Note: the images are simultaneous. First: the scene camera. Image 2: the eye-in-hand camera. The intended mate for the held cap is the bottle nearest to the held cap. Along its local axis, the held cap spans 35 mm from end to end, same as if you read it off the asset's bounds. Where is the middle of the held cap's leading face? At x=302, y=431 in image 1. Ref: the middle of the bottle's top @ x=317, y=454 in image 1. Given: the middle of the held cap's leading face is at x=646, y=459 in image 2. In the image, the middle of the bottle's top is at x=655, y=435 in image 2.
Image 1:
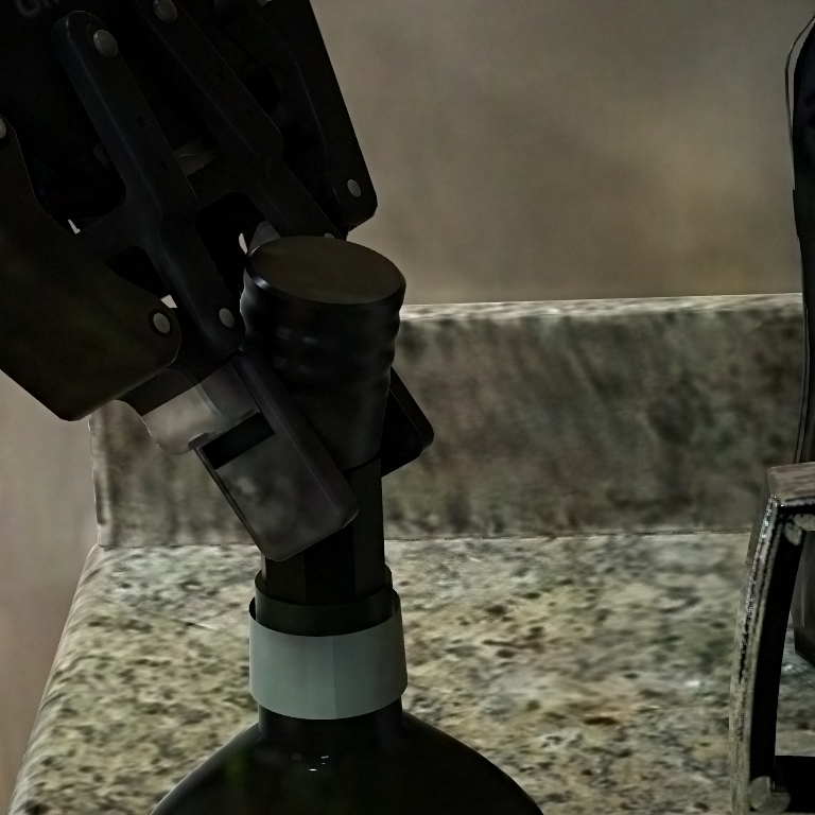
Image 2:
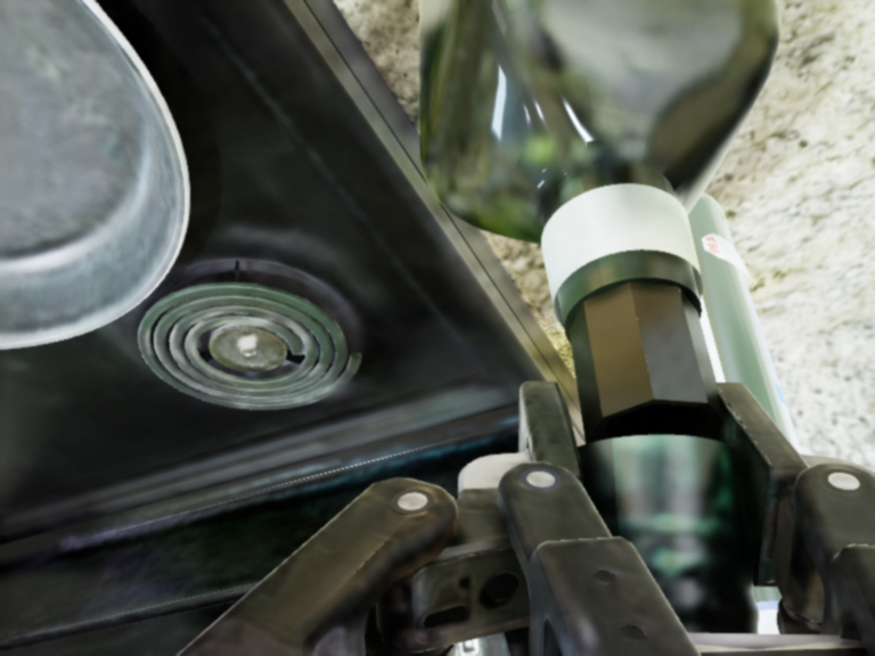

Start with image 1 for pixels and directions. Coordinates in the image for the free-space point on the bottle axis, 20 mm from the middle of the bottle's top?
x=312, y=358
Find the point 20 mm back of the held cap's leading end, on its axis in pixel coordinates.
x=315, y=341
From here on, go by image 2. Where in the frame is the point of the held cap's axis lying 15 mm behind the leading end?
x=653, y=545
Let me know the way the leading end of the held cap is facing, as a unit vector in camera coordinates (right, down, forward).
[0.02, -0.91, 0.41]
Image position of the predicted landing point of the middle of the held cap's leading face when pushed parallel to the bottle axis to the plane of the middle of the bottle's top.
x=640, y=432
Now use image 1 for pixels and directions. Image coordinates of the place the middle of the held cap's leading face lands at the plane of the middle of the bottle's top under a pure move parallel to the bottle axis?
x=303, y=458
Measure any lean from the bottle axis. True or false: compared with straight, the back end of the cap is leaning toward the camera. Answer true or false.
true
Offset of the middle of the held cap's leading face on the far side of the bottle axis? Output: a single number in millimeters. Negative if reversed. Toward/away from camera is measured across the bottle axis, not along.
-2.0
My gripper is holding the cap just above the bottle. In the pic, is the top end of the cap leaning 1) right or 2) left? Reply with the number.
1
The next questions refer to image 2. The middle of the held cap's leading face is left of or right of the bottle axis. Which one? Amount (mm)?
2.5 mm left
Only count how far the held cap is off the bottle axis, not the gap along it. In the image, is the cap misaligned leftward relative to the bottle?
Yes
